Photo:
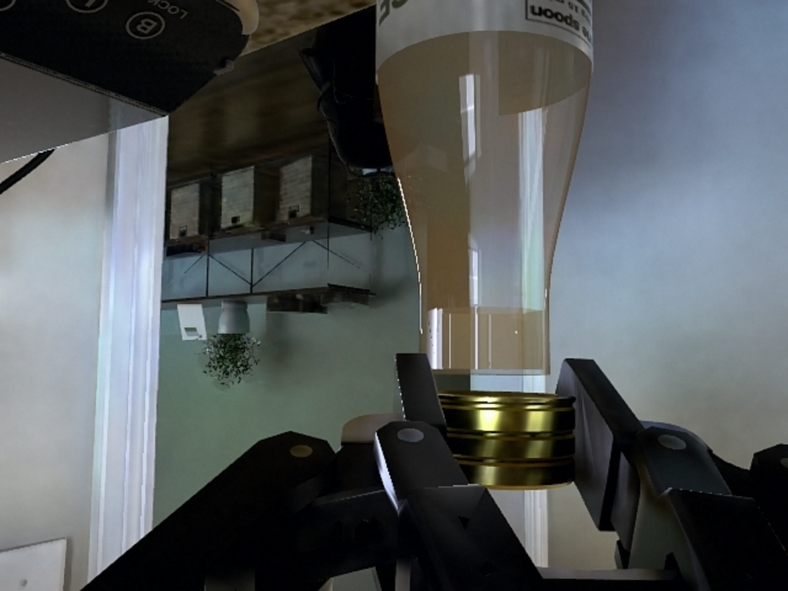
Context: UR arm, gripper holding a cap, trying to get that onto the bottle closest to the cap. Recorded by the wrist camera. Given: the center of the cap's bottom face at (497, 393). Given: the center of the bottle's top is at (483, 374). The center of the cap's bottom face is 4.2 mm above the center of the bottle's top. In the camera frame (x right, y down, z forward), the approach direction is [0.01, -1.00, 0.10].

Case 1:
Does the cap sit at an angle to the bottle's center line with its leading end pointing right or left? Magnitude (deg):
right, 1°

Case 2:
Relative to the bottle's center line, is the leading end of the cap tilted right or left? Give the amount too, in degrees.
right, 1°

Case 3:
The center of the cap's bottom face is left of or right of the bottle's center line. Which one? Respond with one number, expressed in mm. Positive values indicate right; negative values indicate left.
+3

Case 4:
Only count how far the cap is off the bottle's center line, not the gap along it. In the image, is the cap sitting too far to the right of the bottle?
Yes

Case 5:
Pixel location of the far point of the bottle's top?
(484, 373)

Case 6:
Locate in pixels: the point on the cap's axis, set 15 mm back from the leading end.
(496, 461)

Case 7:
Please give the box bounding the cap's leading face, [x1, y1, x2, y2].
[420, 390, 575, 397]

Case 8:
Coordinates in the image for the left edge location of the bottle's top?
(418, 373)

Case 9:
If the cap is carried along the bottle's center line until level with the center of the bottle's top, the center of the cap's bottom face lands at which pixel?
(497, 375)

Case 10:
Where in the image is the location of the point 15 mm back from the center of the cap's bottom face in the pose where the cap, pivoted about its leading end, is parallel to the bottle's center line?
(497, 461)
